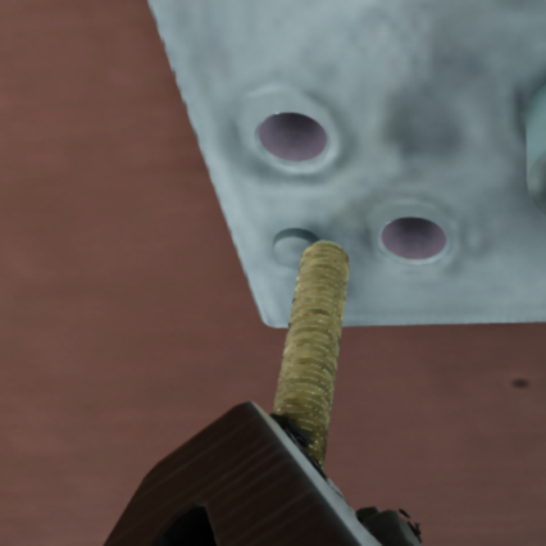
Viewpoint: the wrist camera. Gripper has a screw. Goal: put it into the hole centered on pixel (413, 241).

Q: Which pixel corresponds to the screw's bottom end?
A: (325, 254)
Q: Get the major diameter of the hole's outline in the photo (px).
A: 65
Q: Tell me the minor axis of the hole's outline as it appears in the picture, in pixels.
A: 42
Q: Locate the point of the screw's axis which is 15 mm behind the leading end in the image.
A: (309, 360)
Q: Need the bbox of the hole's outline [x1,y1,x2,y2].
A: [381, 219, 446, 262]
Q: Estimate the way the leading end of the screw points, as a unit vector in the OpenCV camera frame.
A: [0.13, -0.48, 0.87]
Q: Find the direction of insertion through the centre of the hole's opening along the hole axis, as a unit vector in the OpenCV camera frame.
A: [0.13, -0.65, 0.75]
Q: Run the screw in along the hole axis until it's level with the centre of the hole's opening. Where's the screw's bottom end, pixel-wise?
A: (329, 227)
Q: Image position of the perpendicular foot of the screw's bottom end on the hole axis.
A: (411, 268)
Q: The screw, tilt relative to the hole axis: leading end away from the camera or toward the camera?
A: away
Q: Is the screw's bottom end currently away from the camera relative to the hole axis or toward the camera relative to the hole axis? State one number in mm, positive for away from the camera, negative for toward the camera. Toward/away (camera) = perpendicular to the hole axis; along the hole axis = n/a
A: -0.6
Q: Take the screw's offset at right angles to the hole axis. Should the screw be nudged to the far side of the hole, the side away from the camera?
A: Yes
